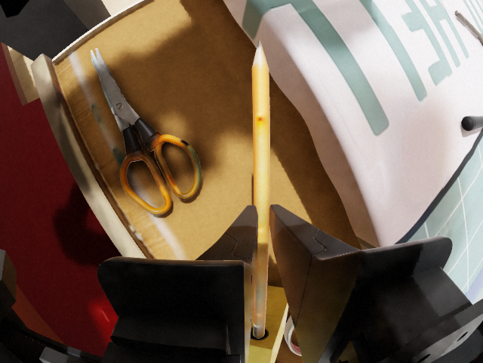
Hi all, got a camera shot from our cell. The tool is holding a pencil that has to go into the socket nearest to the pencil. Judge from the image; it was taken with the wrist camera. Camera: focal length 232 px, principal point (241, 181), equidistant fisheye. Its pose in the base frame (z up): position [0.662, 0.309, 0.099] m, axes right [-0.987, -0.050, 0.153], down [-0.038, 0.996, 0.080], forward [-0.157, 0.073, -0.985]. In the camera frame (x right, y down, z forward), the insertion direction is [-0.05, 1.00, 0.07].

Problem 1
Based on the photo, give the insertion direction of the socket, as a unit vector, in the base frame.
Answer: [0.00, 1.00, 0.00]
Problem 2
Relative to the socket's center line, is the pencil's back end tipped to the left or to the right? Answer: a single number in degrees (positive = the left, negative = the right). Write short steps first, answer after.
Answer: Leading end at (258, 335)
50 mm back along its center line: (260, 277)
If it were straight, that would be at (265, 270)
The difference has a component of 4.3 px to the left
At about 1.81 px/mm, that's 4.3 / 1.81 = 2.4 mm
Its back end leans asin(2.4 / 50) = 3° that way, so its leading end points to the right
Answer: 3
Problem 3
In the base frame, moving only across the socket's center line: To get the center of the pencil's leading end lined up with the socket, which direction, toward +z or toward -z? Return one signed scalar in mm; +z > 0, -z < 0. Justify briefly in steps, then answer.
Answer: Move to the right ≈ -0.7 mm, along [-0.96, 0.00, 0.28]
Move away from the viewer ≈ 3.4 mm, along [-0.28, 0.00, -0.96]
z: -0.7 × 0.28 + 3.4 × -0.96 = -3.5 mm
Answer: -3.5
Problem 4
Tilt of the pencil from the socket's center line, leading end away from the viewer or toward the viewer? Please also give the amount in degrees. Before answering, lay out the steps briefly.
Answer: If it were straight, the pencil would be seen about 48° from end-on
It's seen about 39° from end-on
Its back end leans 48 - 39 = 9° toward the viewer, so its leading end points away from the viewer
Answer: away, 9 deg
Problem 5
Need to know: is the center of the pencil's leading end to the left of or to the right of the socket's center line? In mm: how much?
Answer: right, 0.7 mm
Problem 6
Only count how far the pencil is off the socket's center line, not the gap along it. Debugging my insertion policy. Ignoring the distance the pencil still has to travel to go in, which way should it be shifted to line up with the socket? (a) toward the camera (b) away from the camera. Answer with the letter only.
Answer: b
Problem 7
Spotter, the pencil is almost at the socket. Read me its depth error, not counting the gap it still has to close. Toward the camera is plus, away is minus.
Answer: +3.4 mm
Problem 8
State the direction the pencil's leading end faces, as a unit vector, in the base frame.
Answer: [-0.09, 0.99, -0.13]
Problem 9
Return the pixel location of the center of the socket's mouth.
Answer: (257, 333)
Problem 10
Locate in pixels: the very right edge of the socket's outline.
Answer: (267, 334)
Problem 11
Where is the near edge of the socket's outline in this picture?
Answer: (257, 339)
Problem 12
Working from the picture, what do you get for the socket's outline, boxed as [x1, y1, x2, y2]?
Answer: [248, 327, 267, 339]
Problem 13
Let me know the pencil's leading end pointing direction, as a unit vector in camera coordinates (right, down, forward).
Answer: [0.02, 0.98, 0.22]
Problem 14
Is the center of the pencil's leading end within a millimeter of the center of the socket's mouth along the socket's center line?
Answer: yes
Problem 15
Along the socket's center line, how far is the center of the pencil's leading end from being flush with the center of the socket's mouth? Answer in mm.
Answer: 1.0 mm
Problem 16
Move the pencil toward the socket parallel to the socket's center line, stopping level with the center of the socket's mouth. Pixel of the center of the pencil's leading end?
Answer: (258, 336)
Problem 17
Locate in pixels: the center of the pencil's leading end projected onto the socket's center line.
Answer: (257, 332)
